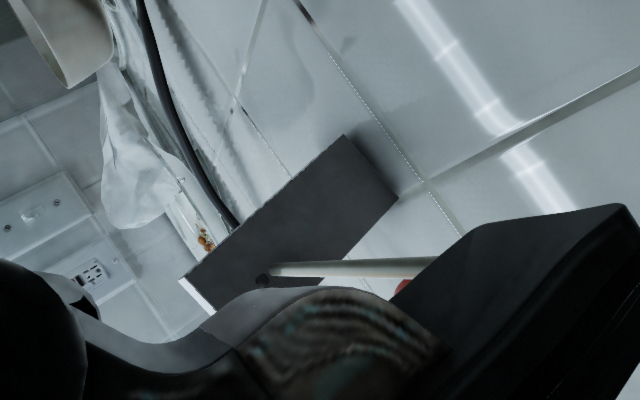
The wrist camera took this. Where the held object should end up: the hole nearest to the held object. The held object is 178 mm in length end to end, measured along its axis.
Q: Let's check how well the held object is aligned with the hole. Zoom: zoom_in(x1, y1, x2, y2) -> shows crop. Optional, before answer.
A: zoom_in(210, 210, 310, 310)
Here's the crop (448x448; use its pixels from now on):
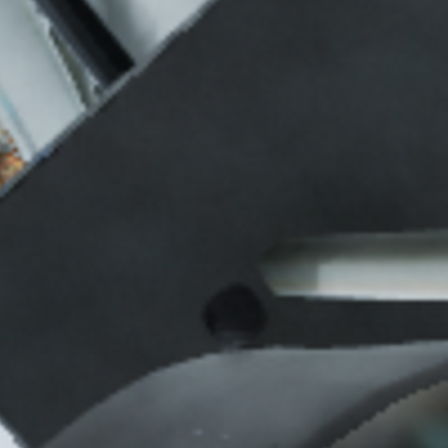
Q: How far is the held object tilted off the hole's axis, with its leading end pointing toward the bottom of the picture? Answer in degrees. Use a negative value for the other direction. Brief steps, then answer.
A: Leading end at (287, 266)
30 mm back along its center line: (402, 265)
If it were straight, that would be at (396, 243)
The difference has a component of 21.5 px toward the bottom of the picture
At about 14.48 px/mm, that's 21.5 / 14.48 = 1.5 mm
Its rear end leans asin(1.5 / 30) = 3° that way, so its leading end points toward the top of the picture
Final answer: -3
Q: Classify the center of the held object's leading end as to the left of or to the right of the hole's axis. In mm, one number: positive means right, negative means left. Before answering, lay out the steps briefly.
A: Leading end at (287, 266), hole at (235, 316)
Gap along the axis ≈ 4.9 mm
Pushed straight in, it lands at (272, 269)
Its miss has a component of 35.9 px right
Scale that way ≈ 11.49 px/mm
Offset = 35.9 / 11.49 = 3.1 mm
Final answer: 3.1
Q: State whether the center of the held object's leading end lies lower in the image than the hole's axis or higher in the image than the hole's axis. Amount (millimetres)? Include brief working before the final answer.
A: Leading end at (287, 266), hole at (235, 316)
Gap along the axis ≈ 4.9 mm
Pushed straight in, it lands at (272, 269)
Its miss has a component of 47.4 px toward the top of the picture
Scale that way ≈ 11.91 px/mm
Offset = 47.4 / 11.91 = 4.0 mm
Final answer: 4.0 mm higher
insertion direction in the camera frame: [-0.35, 0.19, 0.92]
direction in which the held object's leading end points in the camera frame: [-0.36, 0.14, 0.92]
